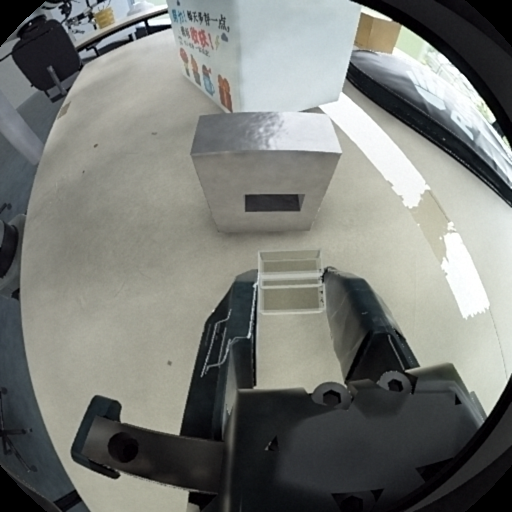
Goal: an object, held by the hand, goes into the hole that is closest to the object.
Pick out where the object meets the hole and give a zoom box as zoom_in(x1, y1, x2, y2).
zoom_in(160, 120, 370, 330)
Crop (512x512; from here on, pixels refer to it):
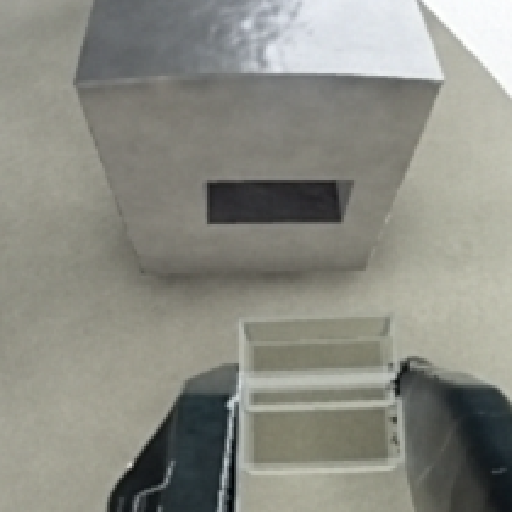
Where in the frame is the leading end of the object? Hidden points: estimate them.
(316, 327)
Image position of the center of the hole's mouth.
(276, 203)
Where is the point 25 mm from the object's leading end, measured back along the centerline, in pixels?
(321, 455)
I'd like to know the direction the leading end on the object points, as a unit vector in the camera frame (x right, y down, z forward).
[0.00, -0.95, 0.32]
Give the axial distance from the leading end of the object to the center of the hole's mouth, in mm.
27 mm
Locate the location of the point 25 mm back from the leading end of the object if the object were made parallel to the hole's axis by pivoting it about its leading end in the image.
(323, 455)
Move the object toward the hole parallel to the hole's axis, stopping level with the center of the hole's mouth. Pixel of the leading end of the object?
(307, 211)
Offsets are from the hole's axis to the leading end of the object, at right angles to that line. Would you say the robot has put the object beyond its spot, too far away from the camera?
Yes
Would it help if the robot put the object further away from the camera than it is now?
No
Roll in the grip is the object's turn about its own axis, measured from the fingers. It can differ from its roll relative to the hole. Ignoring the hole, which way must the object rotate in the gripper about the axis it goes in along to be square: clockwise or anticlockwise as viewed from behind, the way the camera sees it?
clockwise
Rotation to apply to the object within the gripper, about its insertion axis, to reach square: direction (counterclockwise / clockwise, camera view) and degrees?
clockwise, 7°
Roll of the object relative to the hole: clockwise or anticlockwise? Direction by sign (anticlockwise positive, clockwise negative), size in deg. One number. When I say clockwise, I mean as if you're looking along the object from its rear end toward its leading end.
+7
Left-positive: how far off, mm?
-6 mm
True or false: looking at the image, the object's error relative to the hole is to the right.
True
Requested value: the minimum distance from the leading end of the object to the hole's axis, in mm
8 mm
